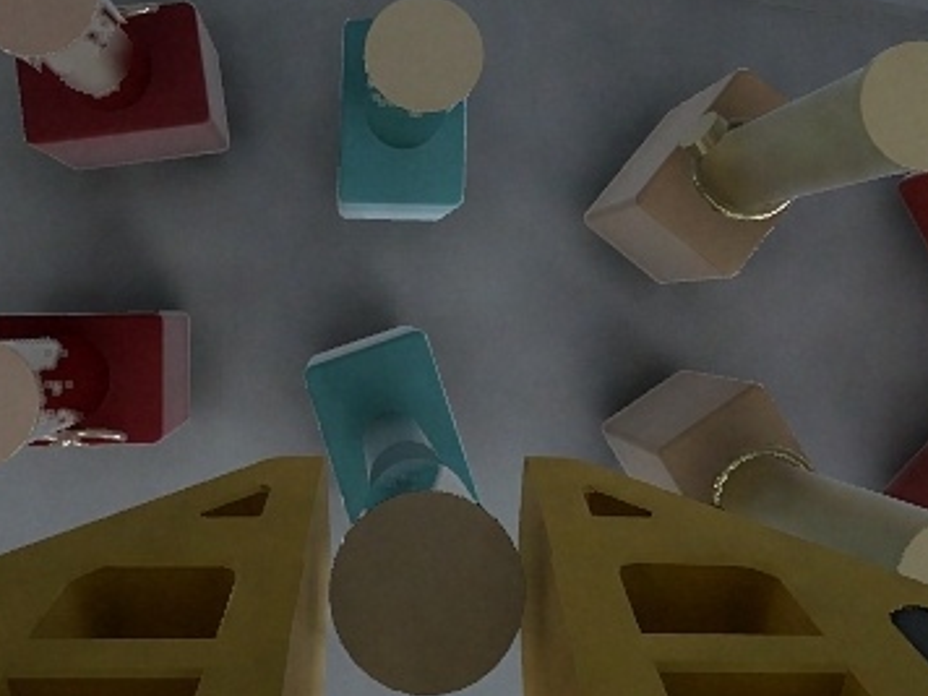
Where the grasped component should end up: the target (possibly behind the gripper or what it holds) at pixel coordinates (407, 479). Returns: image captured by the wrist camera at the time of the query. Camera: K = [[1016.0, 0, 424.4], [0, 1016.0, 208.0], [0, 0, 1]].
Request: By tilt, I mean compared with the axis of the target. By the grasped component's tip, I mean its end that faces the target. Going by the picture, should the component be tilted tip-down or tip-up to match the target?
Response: tip-up

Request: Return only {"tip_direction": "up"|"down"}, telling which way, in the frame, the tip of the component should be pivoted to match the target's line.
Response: {"tip_direction": "up"}

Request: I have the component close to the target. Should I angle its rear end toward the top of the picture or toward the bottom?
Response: Bottom

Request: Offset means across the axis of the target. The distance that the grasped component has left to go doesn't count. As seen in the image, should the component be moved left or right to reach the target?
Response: Left

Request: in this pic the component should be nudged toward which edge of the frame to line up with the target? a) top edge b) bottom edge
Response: a

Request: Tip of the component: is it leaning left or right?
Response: Right.

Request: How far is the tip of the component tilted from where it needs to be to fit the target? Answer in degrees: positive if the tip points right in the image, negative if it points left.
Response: +3°
